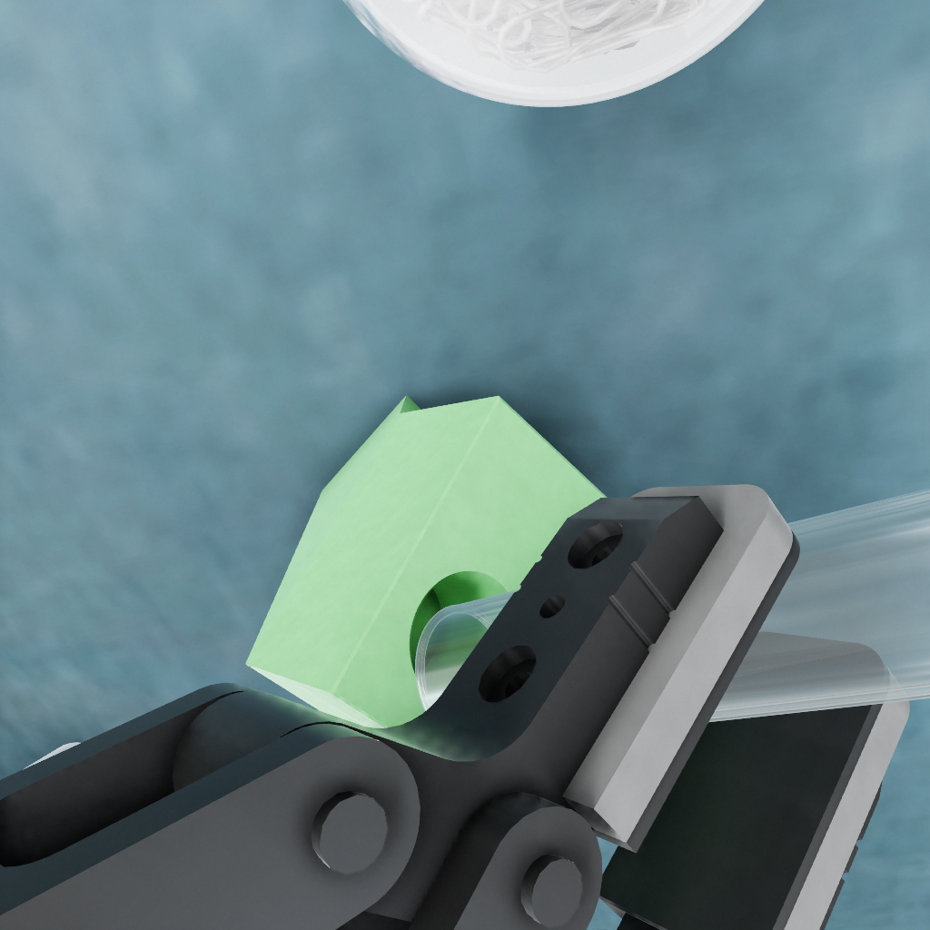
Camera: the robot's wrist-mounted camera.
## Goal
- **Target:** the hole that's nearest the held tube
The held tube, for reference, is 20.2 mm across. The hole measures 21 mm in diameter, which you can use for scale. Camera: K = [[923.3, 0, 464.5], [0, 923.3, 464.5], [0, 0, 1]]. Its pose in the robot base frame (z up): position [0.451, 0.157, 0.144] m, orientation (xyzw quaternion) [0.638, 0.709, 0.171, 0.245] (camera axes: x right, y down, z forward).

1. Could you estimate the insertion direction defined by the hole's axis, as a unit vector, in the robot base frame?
[0.54, -0.62, -0.57]
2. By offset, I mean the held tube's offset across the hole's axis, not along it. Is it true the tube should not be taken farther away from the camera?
No
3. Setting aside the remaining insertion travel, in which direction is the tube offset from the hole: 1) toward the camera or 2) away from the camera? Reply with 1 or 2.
1
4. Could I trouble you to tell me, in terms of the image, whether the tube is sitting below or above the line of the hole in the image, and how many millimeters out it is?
Below, 5.3 mm
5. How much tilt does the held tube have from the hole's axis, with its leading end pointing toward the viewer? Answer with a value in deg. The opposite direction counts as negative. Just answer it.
9
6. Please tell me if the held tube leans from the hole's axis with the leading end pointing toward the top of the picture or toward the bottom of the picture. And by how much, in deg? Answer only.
down, 16 degrees
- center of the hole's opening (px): (467, 639)
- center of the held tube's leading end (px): (464, 675)
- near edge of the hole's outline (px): (411, 626)
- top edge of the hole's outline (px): (480, 572)
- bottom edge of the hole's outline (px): (453, 707)
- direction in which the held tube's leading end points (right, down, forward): [-0.72, 0.27, 0.63]
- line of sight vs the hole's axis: 36 degrees
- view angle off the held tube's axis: 47 degrees
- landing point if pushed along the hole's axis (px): (433, 667)
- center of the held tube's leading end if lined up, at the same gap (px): (499, 645)
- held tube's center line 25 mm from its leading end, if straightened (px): (582, 703)
